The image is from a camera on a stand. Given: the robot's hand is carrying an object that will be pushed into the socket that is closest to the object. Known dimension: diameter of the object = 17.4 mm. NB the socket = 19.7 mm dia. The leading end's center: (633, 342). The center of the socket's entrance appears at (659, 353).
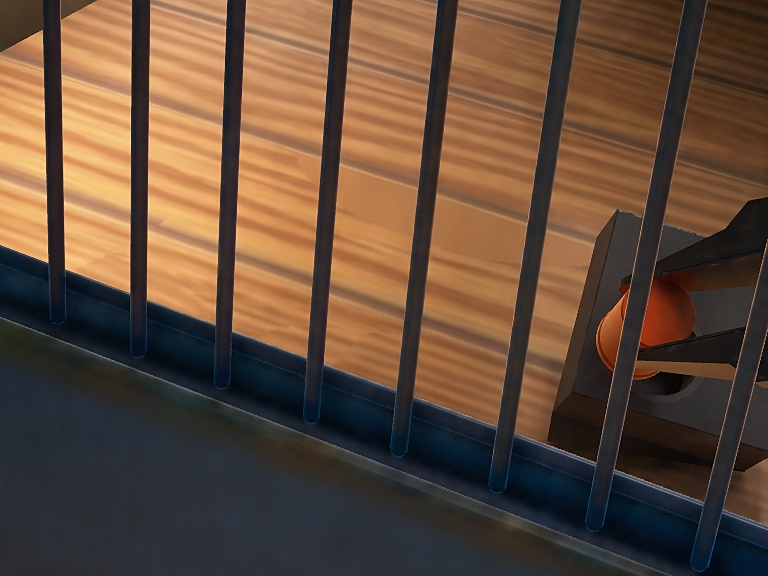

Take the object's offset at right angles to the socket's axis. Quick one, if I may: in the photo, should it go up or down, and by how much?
Down, 0.9 mm
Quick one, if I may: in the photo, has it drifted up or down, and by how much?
Up, 0.9 mm
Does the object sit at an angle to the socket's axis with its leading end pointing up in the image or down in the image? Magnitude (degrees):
1° down
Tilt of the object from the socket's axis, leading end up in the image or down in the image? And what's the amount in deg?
1° down
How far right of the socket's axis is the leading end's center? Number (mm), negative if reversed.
-7.5
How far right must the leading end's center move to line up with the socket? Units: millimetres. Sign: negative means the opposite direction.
7.5
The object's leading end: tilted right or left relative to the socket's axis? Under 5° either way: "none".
none
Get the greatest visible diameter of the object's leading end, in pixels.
78
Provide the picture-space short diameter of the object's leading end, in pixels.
72
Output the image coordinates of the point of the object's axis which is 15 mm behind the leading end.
(649, 324)
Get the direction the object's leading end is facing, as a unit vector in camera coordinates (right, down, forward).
[-0.08, 0.30, 0.95]
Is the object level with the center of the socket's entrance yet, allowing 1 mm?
no
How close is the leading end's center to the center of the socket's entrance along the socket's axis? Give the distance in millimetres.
5.3 mm
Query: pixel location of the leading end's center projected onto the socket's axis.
(666, 347)
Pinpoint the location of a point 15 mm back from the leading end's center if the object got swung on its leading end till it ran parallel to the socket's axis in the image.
(651, 325)
